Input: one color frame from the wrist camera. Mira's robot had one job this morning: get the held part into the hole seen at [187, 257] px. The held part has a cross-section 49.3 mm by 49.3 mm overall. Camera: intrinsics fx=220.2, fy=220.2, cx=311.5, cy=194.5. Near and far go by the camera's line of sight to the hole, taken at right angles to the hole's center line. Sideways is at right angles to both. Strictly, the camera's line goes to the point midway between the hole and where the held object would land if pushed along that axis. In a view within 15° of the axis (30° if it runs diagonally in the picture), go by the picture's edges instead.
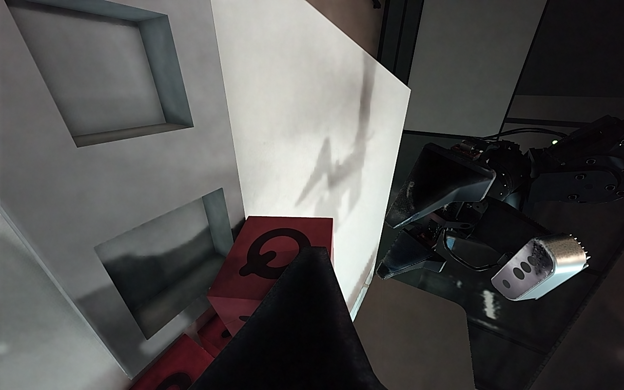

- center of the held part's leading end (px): [243, 277]
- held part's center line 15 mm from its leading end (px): [269, 279]
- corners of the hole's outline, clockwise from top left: [92, 246], [222, 187], [238, 263], [147, 340]
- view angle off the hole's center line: 43°
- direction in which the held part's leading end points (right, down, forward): [-0.99, -0.01, 0.14]
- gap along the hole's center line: 11.1 mm
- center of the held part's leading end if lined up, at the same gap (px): [203, 266]
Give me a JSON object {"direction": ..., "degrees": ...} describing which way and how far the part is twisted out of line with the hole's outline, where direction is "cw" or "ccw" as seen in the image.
{"direction": "ccw", "degrees": 9}
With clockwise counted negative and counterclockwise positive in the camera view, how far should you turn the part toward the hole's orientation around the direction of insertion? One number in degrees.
-9°
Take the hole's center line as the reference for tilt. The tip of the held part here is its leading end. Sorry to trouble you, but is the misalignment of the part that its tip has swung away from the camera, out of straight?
No
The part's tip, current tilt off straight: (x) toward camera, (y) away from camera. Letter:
x
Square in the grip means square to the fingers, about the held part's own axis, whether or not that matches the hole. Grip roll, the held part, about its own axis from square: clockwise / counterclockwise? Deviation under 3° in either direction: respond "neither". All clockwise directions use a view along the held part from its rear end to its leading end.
neither
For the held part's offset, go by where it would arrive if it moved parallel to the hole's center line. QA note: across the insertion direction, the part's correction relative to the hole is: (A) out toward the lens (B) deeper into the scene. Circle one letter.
A
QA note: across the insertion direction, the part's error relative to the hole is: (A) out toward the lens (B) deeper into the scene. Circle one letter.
B
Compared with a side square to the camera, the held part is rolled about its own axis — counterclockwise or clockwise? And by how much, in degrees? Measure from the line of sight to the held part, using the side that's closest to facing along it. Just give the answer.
clockwise, 32°
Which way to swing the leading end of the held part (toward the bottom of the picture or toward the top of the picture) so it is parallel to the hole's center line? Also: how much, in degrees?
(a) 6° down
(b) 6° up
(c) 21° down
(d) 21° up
d
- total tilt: 23°
